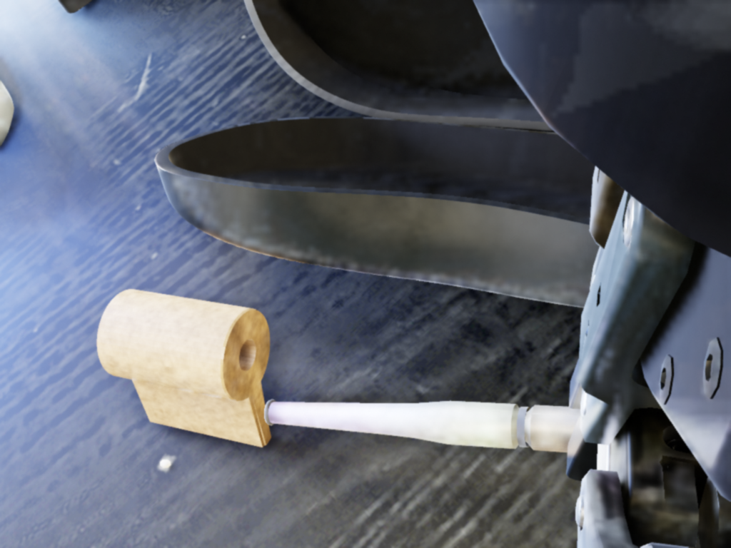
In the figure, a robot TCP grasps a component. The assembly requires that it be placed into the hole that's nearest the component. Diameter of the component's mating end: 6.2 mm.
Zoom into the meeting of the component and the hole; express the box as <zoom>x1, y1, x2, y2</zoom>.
<zoom>180, 290, 400, 510</zoom>
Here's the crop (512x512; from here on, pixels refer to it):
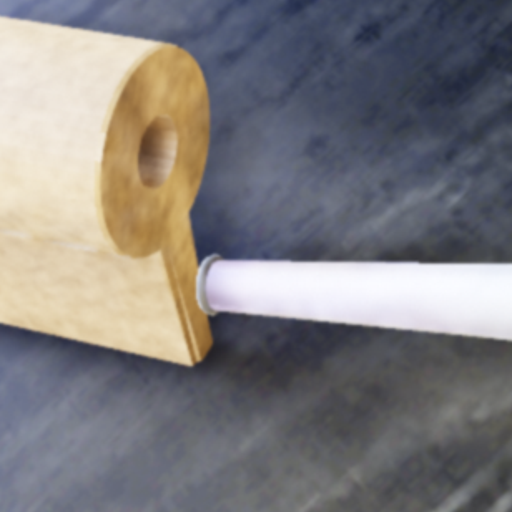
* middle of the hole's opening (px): (157, 152)
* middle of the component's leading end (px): (209, 284)
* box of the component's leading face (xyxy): [195, 254, 223, 314]
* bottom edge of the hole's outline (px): (149, 190)
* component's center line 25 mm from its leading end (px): (437, 298)
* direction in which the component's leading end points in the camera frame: [-0.93, 0.01, 0.37]
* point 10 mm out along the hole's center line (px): (241, 167)
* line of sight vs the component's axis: 62°
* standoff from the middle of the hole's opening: 10.0 mm
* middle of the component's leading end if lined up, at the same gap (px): (241, 167)
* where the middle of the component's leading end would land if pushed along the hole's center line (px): (125, 266)
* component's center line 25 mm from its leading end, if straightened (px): (435, 331)
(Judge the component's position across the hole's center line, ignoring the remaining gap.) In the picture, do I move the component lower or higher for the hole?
Move it higher in the picture.
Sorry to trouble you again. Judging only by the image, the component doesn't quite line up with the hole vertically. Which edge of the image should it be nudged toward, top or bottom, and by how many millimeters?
Top, 12.3 mm
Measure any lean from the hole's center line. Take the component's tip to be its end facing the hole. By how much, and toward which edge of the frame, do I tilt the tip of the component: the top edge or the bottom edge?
7° toward the top edge
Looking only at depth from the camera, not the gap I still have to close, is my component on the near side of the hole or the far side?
It's on the near side.
